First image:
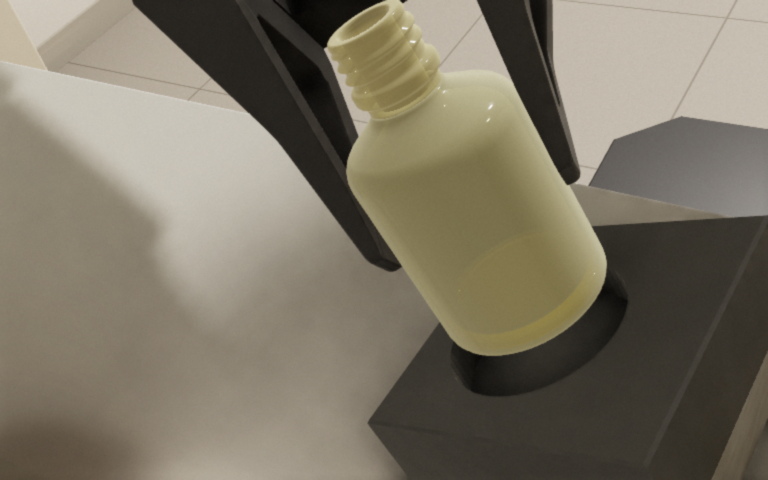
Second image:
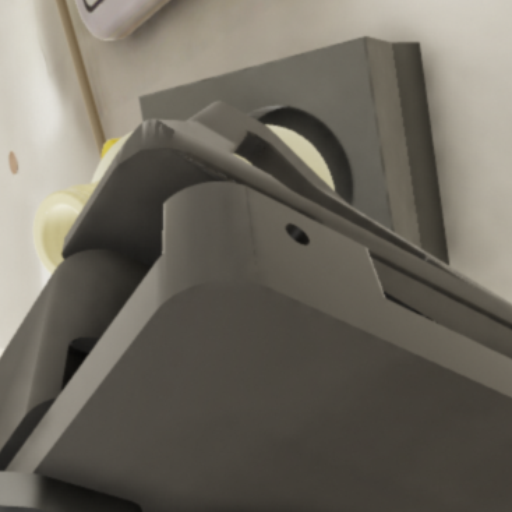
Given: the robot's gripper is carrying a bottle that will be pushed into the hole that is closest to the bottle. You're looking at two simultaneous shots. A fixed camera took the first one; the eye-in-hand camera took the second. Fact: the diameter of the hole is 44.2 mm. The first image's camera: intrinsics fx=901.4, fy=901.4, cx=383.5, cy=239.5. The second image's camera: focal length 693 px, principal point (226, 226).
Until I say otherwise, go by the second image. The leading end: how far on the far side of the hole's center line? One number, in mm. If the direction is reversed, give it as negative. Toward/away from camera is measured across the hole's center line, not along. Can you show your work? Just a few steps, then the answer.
The second image: leading end at (270, 200), hole at (277, 187)
The first image: leading end at (527, 296), hole at (535, 324)
Let g be the gap along the axis, d the offset away from the second image's camera, and s the offset downward in the second image
s ≈ 3.1 mm
In the second image it looks 2.4 mm out along the axis: 0.48 g + 0.88 d - 0.01 s = 2.4
In the first image it looks 6.4 mm out along the axis: 0.83 g - 0.4 d + 0.4 s = 6.4
Solving: g = 6.0 mm, d = -0.5 mm
=> -0.5
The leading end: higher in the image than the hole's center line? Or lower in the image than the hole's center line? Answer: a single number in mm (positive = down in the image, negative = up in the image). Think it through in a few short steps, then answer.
Leading end at (270, 200), hole at (277, 187)
Gap along the axis ≈ 6.0 mm
Pushed straight in, it lands at (280, 198)
Its miss has a component of 11.2 px down in the image
Scale that way ≈ 3.65 px/mm
Offset = 11.2 / 3.65 = 3.1 mm
=> 3.1
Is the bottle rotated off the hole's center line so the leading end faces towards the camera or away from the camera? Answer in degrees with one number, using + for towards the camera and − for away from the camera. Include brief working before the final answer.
If it were straight, the bottle would be seen about 30° from end-on
It's seen about 31° from end-on
Its back end leans 31 - 30 = 1° away from the camera, so its leading end points towards the camera
=> 1
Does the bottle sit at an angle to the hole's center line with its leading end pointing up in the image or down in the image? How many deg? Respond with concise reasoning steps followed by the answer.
Leading end at (270, 200)
50 mm back along its center line: (149, 222)
If it were straight, that would be at (153, 226)
The difference has a component of 5.3 px up in the image
At about 4.84 px/mm, that's 5.3 / 4.84 = 1.1 mm
Its back end leans asin(1.1 / 50) = 1° that way, so its leading end points down in the image
=> Down, 1 deg
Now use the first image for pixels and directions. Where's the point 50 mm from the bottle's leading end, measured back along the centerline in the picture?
(422, 121)
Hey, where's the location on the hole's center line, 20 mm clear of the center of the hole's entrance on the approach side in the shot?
(496, 259)
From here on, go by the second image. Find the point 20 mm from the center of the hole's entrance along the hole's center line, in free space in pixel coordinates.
(239, 194)
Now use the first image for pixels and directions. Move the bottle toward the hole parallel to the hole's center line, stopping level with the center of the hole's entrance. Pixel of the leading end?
(538, 314)
